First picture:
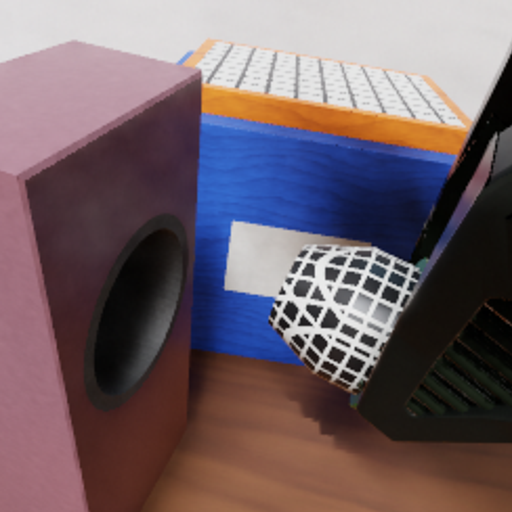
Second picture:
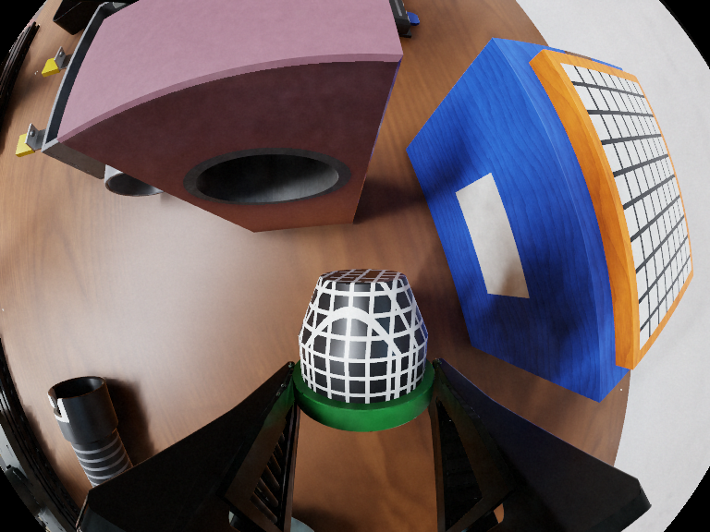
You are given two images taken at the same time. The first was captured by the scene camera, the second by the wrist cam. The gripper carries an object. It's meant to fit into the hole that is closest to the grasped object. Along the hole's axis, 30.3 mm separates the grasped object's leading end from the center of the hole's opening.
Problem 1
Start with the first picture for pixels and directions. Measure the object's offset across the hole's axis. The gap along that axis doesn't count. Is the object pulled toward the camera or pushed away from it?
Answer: pushed
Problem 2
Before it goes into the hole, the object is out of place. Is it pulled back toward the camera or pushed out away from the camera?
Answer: Pushed out
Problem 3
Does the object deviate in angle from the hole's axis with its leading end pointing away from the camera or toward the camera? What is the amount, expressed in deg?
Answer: Toward, 3 degrees
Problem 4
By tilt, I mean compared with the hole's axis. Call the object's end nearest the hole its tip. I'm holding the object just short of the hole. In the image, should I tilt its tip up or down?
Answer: Down
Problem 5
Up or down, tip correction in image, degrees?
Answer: Down 9°
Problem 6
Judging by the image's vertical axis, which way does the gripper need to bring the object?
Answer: Down
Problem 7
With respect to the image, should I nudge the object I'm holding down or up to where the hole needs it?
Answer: down
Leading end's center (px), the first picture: (287, 283)
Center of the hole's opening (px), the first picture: (144, 312)
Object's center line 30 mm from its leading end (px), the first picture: (385, 331)
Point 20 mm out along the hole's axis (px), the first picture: (216, 337)
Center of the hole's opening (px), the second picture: (267, 183)
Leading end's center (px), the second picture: (362, 275)
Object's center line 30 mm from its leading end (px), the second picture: (363, 368)
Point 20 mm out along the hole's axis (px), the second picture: (269, 247)
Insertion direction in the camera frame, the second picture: [-0.09, -1.00, 0.01]
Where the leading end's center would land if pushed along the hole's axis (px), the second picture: (353, 173)
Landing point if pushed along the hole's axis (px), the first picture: (189, 253)
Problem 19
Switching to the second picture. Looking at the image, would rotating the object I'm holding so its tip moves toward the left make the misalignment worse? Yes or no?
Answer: No
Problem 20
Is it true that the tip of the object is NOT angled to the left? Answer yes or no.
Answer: yes
